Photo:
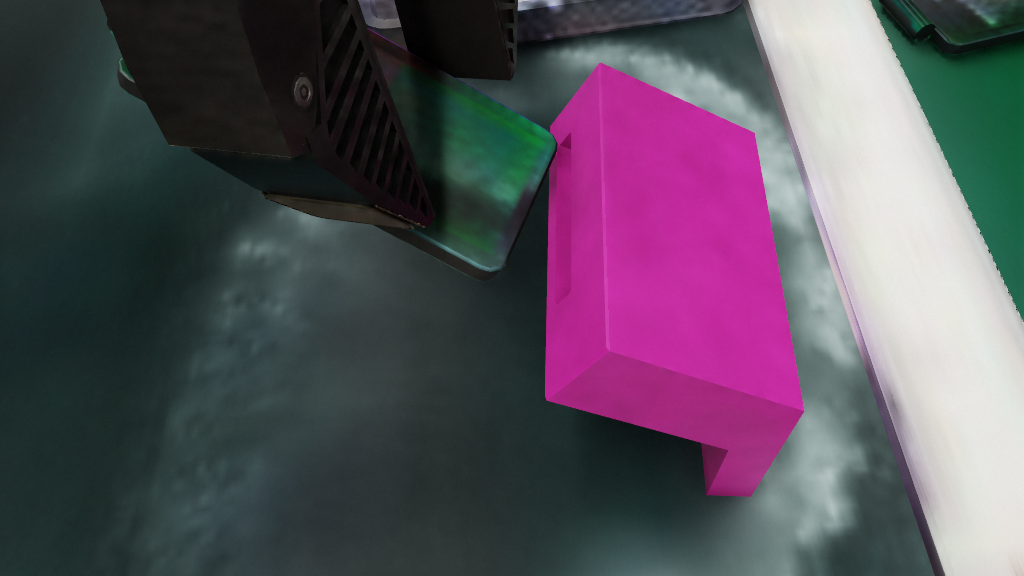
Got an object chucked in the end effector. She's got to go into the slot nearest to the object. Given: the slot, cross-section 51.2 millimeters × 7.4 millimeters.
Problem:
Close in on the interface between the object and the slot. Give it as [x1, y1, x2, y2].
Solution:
[330, 90, 620, 380]
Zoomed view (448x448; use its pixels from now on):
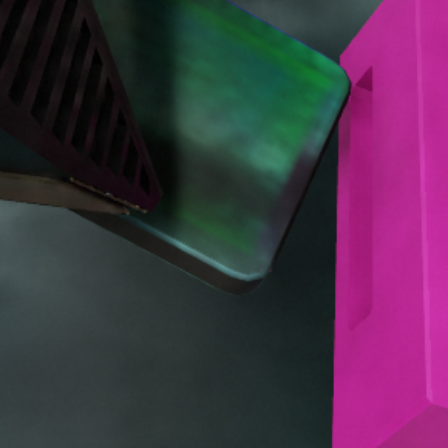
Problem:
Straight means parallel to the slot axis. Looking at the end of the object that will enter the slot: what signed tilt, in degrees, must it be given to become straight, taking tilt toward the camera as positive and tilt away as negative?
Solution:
-15°
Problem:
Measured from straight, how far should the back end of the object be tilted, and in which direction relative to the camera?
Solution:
15°, toward the camera
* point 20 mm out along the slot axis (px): [249, 150]
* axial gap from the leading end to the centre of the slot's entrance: 9.1 mm
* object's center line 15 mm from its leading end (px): [224, 138]
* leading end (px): [308, 184]
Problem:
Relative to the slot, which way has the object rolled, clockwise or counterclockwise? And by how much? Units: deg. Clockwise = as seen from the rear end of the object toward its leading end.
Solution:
3° clockwise
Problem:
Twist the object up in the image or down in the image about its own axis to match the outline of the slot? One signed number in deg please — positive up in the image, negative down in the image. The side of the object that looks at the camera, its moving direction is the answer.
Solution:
3
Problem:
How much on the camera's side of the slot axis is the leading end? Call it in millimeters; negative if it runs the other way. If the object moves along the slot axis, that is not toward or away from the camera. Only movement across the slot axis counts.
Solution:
0.6
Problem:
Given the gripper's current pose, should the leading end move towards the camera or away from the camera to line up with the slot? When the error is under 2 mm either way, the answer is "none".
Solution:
none
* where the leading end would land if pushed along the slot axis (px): [357, 203]
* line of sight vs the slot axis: 67°
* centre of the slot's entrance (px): [360, 191]
